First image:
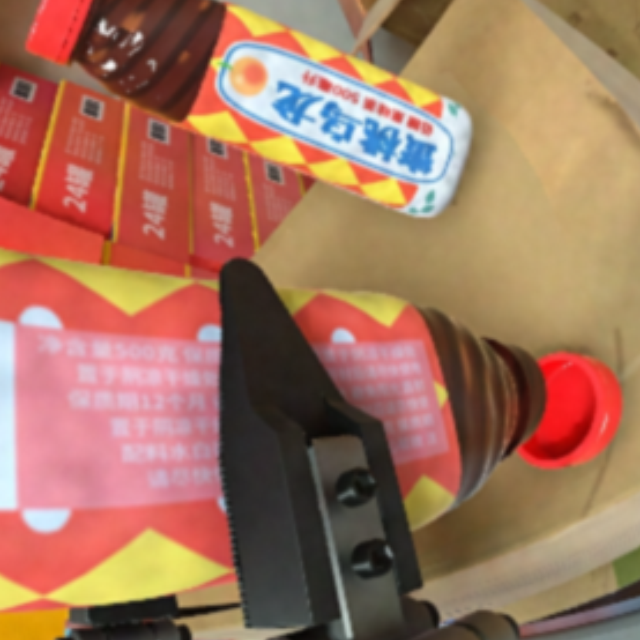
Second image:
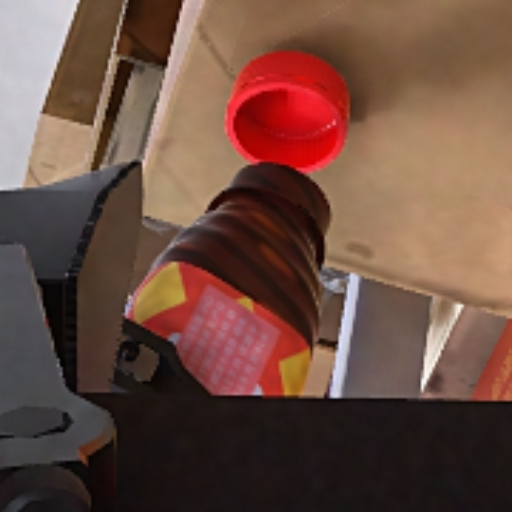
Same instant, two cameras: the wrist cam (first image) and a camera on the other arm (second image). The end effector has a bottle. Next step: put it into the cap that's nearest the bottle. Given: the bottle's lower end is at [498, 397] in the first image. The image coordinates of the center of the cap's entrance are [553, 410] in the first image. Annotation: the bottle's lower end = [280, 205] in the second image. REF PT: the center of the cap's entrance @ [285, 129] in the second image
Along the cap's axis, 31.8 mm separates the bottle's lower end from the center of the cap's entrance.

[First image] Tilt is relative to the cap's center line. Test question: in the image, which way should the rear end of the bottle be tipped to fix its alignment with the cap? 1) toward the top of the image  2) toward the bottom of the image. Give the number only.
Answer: 1
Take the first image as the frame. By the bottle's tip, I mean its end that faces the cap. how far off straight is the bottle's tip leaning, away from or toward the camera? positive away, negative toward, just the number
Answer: +7°
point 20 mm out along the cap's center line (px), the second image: [277, 173]
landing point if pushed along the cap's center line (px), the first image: [553, 401]
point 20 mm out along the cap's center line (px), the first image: [520, 408]
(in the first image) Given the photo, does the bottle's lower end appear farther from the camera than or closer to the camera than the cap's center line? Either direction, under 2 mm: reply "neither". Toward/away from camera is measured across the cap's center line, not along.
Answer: neither
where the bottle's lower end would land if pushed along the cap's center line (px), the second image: [292, 134]
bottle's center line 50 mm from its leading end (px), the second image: [224, 319]
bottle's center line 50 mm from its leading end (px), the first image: [392, 419]
